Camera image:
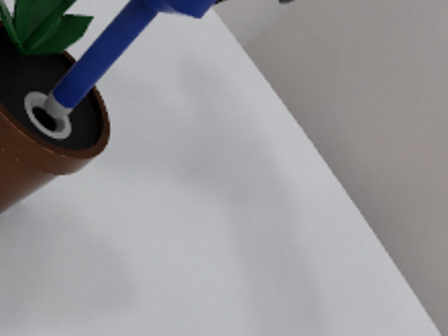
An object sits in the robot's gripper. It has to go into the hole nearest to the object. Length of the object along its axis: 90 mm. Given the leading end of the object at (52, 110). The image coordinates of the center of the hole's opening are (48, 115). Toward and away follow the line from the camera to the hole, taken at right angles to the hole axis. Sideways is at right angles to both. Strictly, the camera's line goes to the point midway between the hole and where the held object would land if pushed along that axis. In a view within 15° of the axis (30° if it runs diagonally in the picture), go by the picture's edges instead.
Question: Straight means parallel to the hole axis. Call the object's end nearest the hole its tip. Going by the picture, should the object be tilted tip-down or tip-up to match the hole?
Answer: tip-up

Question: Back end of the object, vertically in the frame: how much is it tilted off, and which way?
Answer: 4°, up
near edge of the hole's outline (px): (40, 122)
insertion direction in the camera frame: [-0.62, 0.58, 0.53]
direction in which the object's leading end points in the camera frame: [-0.58, 0.64, 0.50]
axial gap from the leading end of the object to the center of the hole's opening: 3.1 mm
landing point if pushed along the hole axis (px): (47, 115)
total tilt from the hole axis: 5 degrees
